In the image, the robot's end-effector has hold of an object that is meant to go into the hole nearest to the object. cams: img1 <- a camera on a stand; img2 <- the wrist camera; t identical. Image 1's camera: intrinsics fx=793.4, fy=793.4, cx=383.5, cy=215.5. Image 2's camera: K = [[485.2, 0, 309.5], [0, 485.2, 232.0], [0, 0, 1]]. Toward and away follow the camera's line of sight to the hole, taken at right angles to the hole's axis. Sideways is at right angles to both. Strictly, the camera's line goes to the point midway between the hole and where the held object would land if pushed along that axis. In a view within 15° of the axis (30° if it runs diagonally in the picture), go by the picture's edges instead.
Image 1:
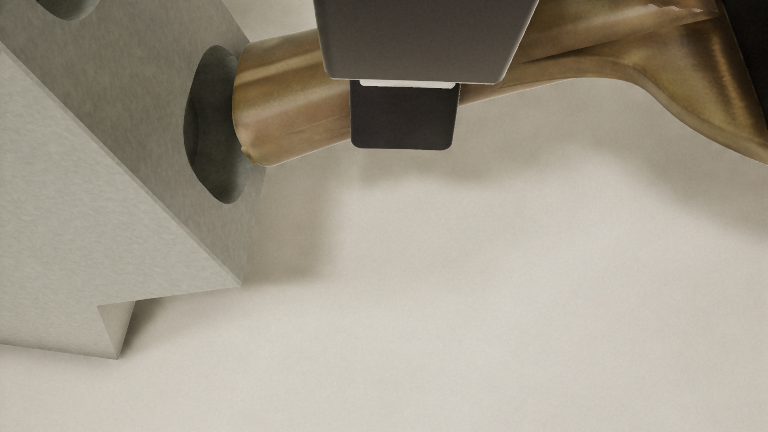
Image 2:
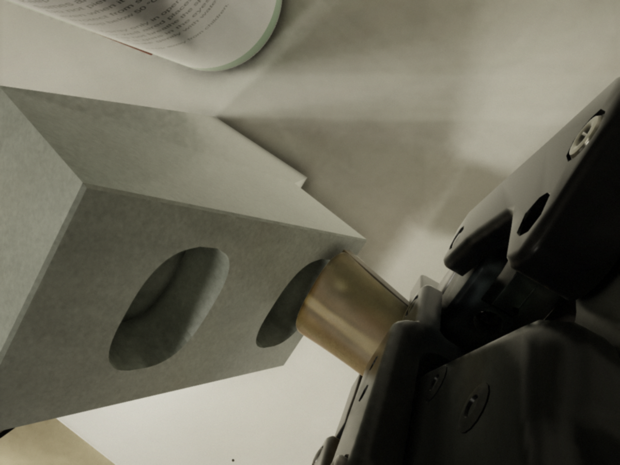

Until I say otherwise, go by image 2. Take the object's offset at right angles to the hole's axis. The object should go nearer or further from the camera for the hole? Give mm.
Nearer, 1.1 mm.
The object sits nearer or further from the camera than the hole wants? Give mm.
Further, 1.1 mm.
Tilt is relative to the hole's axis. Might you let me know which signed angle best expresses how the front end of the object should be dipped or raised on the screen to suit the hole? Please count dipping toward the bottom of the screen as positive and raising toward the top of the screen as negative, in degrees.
-4°
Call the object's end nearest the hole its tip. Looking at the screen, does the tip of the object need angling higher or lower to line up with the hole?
Higher
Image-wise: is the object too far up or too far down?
Too far up
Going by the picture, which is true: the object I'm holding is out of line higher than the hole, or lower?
higher
